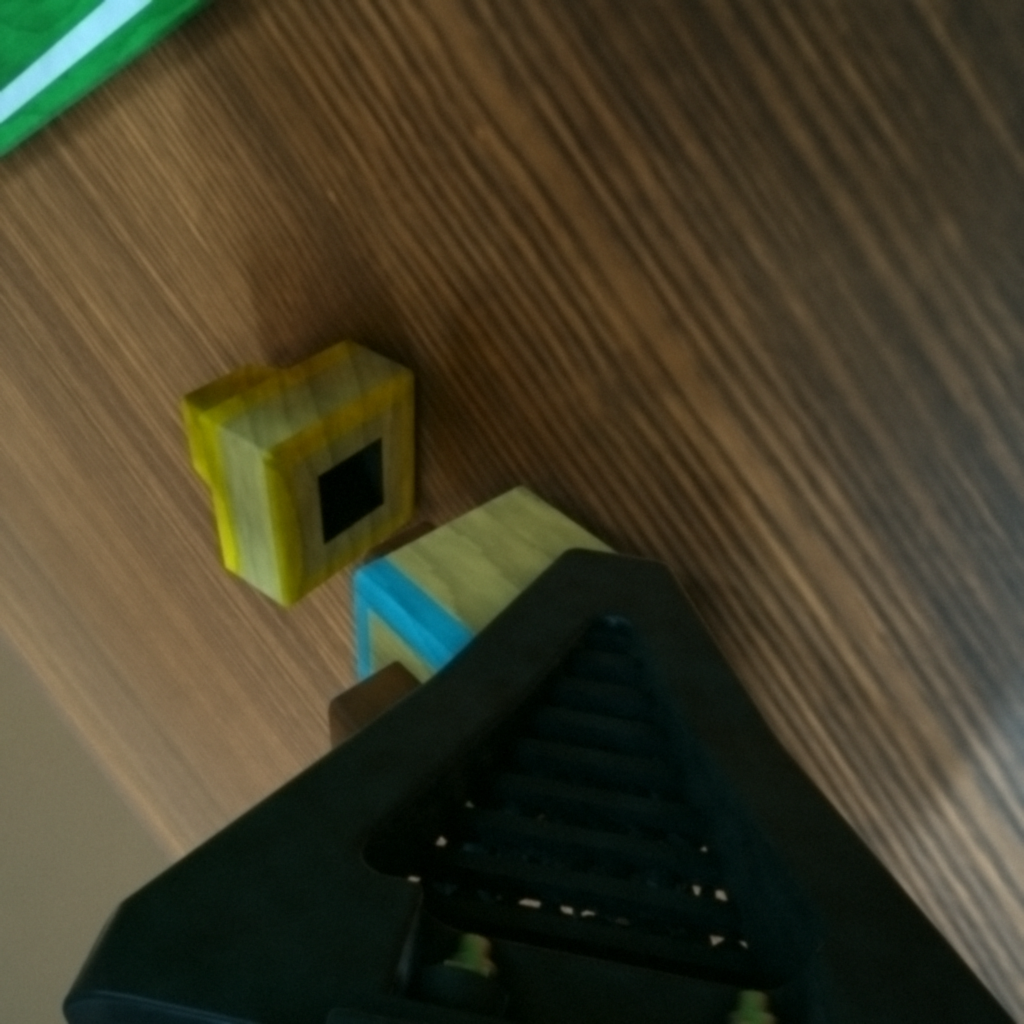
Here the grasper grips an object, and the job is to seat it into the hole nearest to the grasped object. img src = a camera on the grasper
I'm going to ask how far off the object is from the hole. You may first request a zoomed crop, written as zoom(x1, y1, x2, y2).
zoom(260, 410, 540, 690)
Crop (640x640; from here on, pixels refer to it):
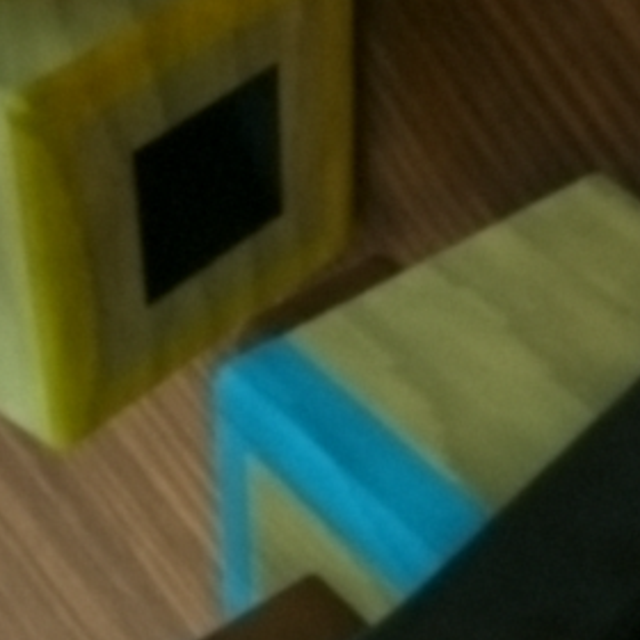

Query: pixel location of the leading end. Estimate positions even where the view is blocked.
[305, 345]

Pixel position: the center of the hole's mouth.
[212, 185]

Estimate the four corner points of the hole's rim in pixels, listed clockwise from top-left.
[131, 152], [279, 59], [284, 214], [145, 311]

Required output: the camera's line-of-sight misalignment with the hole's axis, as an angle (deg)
56

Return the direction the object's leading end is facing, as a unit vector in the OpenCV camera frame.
[-0.68, -0.50, 0.53]

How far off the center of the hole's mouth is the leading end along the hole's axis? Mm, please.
10 mm

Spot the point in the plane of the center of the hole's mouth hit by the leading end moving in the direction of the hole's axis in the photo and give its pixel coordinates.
[199, 281]

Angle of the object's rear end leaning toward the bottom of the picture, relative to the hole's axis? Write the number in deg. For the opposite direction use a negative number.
8

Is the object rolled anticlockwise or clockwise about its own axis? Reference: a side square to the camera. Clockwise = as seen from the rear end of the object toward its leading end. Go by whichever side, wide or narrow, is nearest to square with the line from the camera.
Clockwise

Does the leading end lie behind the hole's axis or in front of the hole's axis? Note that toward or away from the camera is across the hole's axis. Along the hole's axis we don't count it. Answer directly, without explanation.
Behind

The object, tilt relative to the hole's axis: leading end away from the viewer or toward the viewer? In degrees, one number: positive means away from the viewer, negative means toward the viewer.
7

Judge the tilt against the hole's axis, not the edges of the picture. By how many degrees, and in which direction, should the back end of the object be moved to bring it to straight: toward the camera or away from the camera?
7°, away from the camera

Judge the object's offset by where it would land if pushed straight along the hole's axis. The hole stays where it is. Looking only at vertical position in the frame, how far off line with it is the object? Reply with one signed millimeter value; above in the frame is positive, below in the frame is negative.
-6 mm

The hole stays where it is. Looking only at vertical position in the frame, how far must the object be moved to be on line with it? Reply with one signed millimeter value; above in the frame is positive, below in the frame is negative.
+6 mm

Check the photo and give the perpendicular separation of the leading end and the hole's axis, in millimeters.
8
